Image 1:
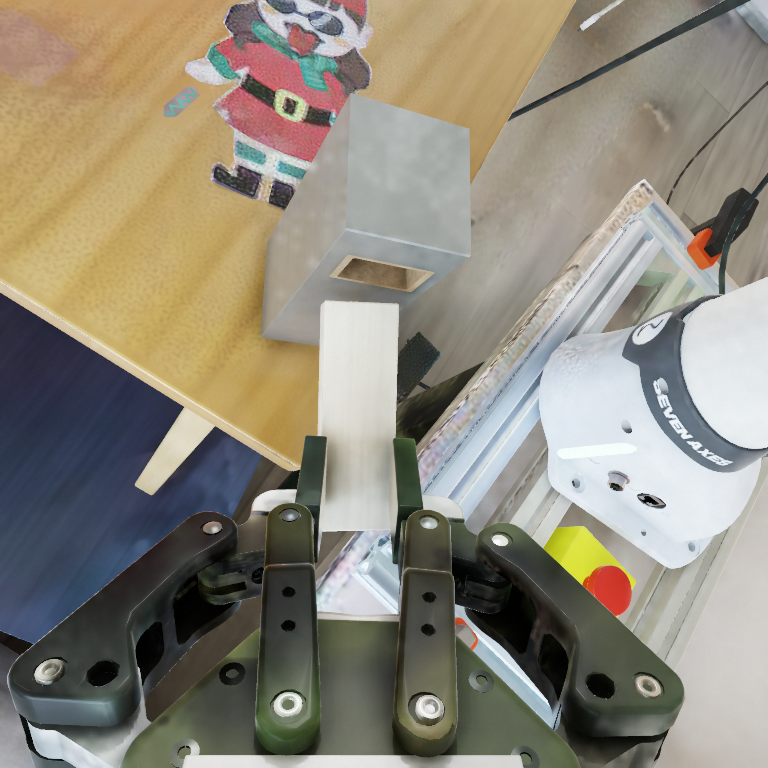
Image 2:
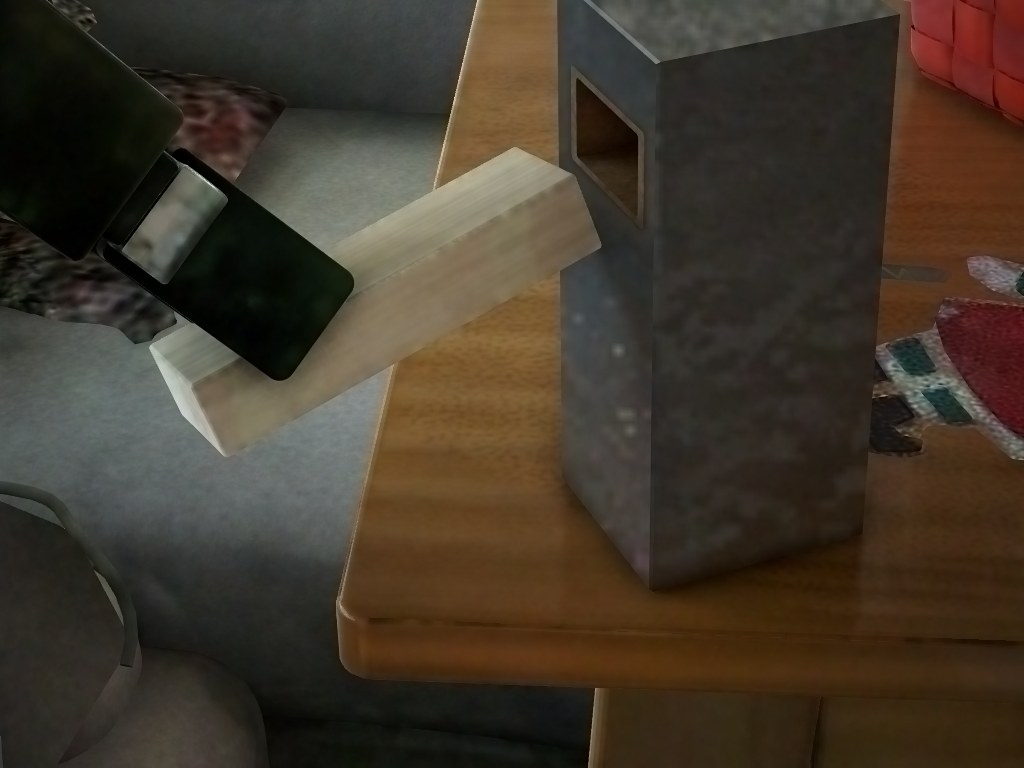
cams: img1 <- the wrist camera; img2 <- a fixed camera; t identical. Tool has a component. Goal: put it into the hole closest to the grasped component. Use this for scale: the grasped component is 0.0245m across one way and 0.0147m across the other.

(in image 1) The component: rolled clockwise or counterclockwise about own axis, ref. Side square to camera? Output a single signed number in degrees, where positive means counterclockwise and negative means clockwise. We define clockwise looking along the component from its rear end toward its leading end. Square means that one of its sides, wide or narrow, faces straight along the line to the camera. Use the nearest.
-8
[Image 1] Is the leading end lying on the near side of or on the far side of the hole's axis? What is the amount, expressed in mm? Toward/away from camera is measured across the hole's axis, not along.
7.7 mm to the far side
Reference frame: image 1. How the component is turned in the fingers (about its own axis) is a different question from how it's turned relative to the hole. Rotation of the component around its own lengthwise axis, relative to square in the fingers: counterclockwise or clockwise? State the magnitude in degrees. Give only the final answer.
7 deg clockwise
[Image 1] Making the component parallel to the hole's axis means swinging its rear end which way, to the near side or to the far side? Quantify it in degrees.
16 deg to the near side
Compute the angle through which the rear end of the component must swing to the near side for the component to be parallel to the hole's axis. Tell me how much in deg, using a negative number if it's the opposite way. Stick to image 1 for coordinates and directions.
16
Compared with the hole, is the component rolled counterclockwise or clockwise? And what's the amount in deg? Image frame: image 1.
12 deg counterclockwise
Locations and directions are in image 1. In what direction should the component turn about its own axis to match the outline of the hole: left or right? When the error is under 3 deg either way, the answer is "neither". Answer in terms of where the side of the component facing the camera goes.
right
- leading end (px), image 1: (359, 303)
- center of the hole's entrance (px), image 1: (381, 274)
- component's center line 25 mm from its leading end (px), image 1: (357, 378)
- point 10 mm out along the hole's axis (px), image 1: (380, 303)
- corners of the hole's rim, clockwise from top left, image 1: (353, 257), (427, 272), (406, 289), (336, 276)
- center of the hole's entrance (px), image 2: (606, 146)
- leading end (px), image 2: (558, 195)
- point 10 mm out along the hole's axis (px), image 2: (553, 157)
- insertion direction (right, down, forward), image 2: [0.92, -0.22, 0.32]
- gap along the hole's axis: 7.4 mm
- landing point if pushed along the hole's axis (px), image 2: (597, 187)
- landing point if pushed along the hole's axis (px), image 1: (359, 283)
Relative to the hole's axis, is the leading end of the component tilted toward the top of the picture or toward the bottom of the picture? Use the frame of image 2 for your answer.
up
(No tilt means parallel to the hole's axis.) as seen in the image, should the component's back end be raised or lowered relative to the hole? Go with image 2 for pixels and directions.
it should be raised.
